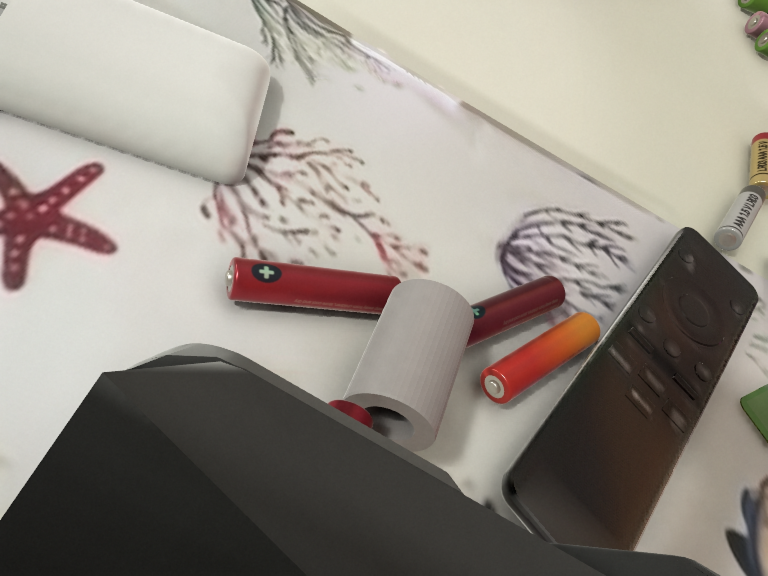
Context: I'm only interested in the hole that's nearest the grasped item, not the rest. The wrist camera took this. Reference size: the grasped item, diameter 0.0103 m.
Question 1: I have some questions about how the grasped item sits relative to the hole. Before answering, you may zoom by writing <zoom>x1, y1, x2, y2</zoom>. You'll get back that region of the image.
<zoom>270, 320, 450, 500</zoom>
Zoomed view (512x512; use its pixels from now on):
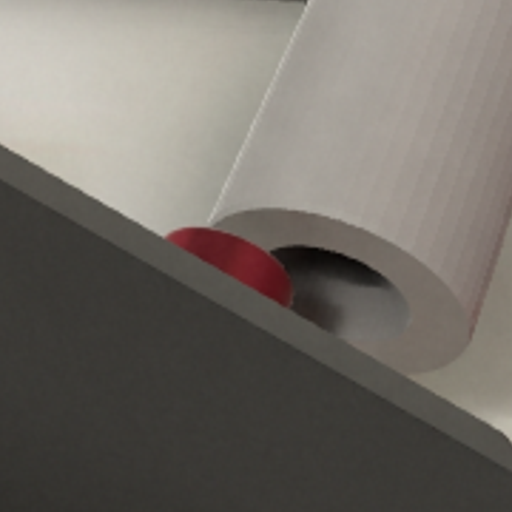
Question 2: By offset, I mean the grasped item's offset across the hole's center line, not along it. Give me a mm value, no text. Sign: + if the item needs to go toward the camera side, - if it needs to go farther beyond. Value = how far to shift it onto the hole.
-4
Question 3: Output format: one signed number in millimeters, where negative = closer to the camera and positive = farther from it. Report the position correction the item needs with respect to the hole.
4
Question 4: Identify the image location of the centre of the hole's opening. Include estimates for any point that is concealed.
(333, 295)
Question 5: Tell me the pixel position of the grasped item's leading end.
(233, 252)
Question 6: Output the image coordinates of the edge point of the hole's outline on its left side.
(256, 262)
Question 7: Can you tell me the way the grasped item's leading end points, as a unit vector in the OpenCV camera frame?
[0.32, -0.71, 0.62]
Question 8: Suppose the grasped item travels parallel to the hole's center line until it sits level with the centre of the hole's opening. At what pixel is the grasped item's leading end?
(244, 227)
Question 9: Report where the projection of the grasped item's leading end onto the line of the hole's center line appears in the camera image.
(323, 320)
